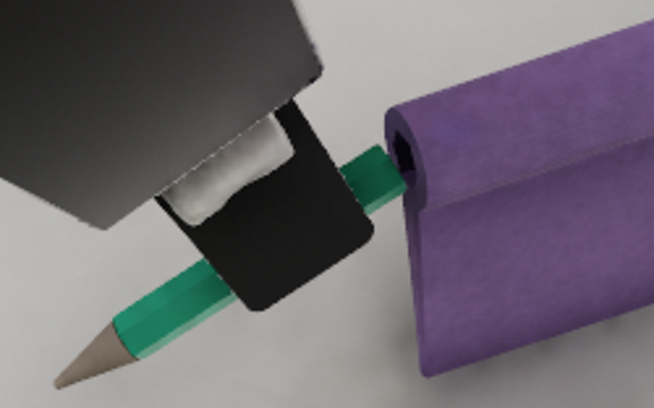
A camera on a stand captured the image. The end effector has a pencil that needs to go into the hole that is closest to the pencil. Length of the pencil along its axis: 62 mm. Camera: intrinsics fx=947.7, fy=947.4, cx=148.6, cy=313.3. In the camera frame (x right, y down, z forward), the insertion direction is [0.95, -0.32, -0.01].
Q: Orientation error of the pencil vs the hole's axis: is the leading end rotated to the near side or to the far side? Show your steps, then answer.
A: If it were straight, the pencil would be seen about 74° from end-on
It's seen about 85° from end-on
Its tail end leans 85 - 74 = 11° to the far side, so its leading end points to the near side
=> near side
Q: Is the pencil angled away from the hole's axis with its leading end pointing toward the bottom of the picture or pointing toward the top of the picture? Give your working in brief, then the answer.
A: Leading end at (393, 166)
50 mm back along its center line: (116, 346)
If it were straight, that would be at (70, 274)
The difference has a component of 85.5 px toward the bottom of the picture
At about 6.55 px/mm, that's 85.5 / 6.55 = 13.1 mm
Its tail end leans asin(13.1 / 50) = 15° that way, so its leading end points toward the top of the picture
=> up
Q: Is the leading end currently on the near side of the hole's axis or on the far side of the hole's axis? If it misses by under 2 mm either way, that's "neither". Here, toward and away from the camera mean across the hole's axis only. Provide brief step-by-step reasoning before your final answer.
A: Leading end at (393, 166), hole at (405, 159)
Gap along the axis ≈ 1.8 mm
Pushed straight in, it lands at (405, 162)
Its miss has a component of 0.7 px to the far side
Scale that way ≈ 2.0 px/mm
Offset = 0.7 / 2.0 = 0.4 mm
=> neither
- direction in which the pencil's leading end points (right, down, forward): [0.82, -0.53, -0.21]
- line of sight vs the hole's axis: 74°
